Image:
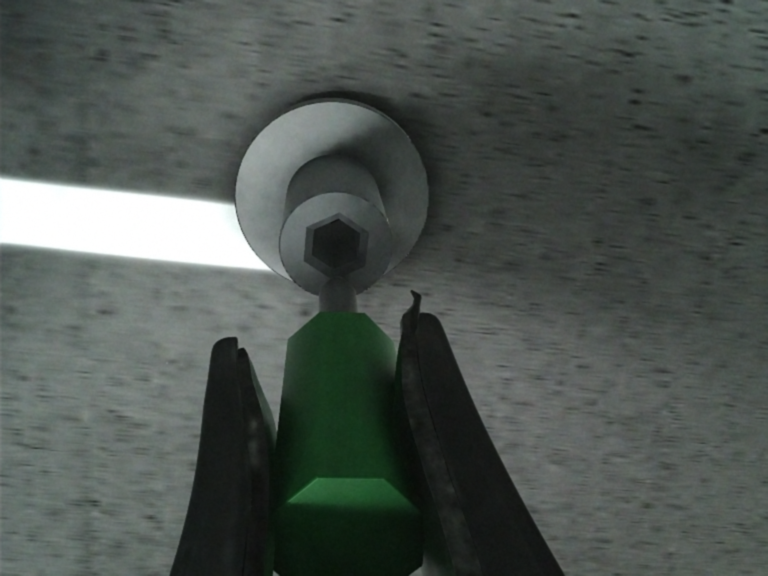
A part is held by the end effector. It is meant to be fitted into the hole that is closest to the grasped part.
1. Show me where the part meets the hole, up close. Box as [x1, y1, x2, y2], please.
[240, 190, 430, 380]
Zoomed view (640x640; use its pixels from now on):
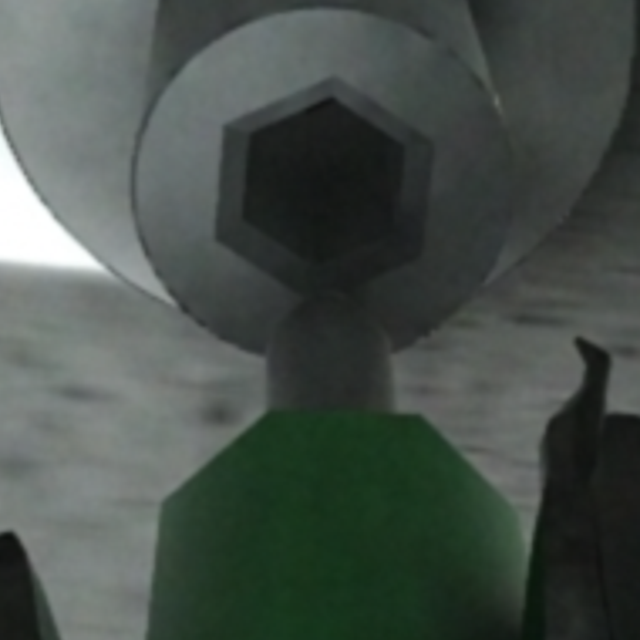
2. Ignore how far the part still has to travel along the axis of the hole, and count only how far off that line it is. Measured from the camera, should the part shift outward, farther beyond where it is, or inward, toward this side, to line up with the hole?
Inward
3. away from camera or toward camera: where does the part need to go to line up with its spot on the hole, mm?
toward camera, 7.1 mm
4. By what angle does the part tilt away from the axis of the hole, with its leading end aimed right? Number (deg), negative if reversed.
1
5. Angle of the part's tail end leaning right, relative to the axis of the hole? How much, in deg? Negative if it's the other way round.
-1
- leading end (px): (327, 312)
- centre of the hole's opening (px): (324, 192)
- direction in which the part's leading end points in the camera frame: [-0.08, -0.37, 0.93]
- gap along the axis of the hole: 0.9 mm
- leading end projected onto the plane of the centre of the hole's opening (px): (326, 307)
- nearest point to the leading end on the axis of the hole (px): (324, 197)
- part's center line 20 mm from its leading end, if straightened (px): (336, 459)
